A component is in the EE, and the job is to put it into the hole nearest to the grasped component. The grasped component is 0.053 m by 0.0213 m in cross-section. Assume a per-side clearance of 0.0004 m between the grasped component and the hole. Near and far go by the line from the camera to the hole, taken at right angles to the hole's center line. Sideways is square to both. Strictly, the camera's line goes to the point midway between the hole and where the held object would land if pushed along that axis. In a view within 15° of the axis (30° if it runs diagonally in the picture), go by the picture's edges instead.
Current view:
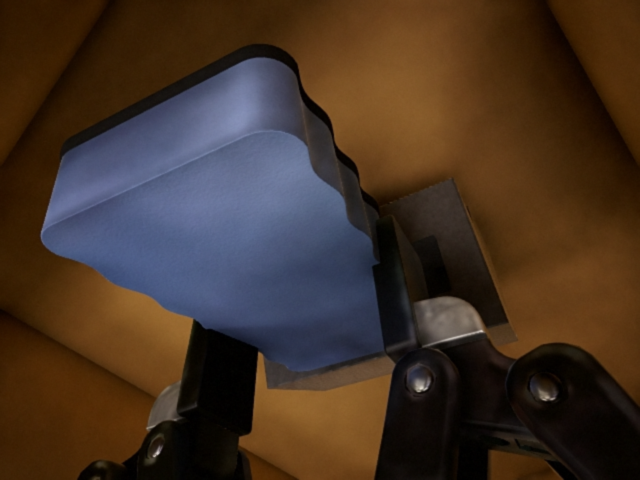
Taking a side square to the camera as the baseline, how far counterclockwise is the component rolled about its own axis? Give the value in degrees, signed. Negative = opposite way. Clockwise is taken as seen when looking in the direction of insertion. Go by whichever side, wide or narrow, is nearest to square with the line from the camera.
-35
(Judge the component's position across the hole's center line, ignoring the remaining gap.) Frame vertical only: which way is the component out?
Toward the bottom
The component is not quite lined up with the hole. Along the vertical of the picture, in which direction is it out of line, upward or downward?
Downward
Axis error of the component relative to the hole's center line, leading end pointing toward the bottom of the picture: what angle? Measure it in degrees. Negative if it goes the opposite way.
9
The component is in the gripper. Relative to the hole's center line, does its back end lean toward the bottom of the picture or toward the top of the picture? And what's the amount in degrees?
9° up
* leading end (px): [358, 328]
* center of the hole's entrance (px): [375, 284]
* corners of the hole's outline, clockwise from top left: [309, 279], [434, 234], [453, 289], [319, 331]
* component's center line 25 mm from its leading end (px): [331, 304]
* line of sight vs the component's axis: 26°
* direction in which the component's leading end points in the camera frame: [0.40, 0.46, 0.79]
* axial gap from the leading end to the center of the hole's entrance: 5.4 mm
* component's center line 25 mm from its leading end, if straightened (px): [328, 317]
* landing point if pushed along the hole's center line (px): [363, 330]
